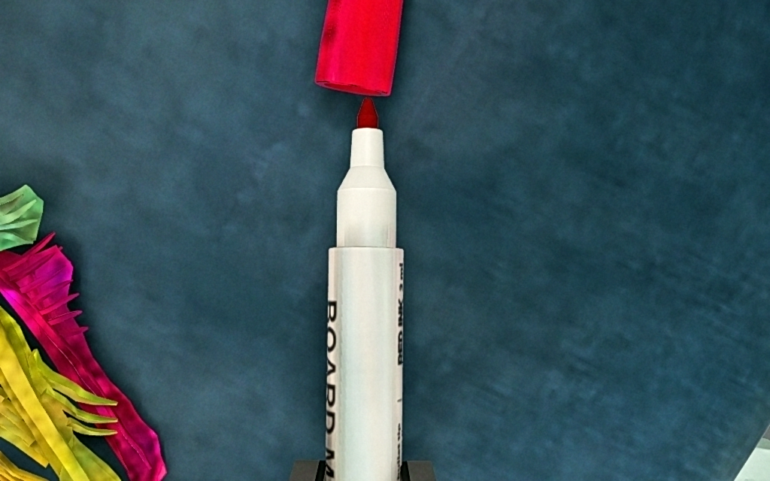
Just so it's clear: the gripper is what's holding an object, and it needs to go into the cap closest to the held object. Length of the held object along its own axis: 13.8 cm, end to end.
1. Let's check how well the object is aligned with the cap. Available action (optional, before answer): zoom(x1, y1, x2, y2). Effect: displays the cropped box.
zoom(280, 70, 470, 260)
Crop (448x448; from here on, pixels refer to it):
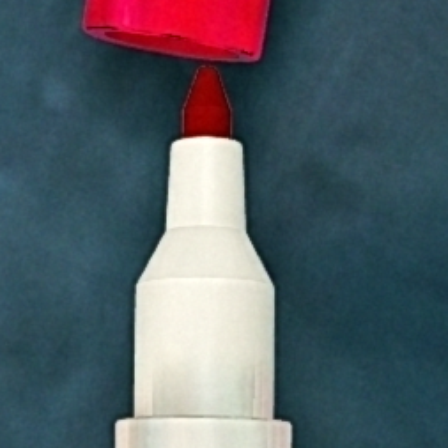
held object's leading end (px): (207,67)
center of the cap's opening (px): (171,45)
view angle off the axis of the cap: 84.3°
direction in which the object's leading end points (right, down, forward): [0.01, -1.00, 0.07]
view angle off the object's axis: 74.7°
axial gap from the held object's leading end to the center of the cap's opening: 2.1 mm
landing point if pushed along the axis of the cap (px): (211,44)
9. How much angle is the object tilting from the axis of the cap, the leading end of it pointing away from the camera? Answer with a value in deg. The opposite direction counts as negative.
10.4
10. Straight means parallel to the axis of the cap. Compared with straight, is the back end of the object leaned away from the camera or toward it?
Toward the camera
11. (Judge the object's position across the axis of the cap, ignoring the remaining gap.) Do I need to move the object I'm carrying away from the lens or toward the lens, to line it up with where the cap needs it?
I need to move it away from the lens.
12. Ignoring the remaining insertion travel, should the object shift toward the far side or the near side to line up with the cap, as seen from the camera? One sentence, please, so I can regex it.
It should shift toward the far side.
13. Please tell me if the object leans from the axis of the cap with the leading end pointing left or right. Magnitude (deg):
left, 8.0°
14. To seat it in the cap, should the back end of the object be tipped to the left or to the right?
left
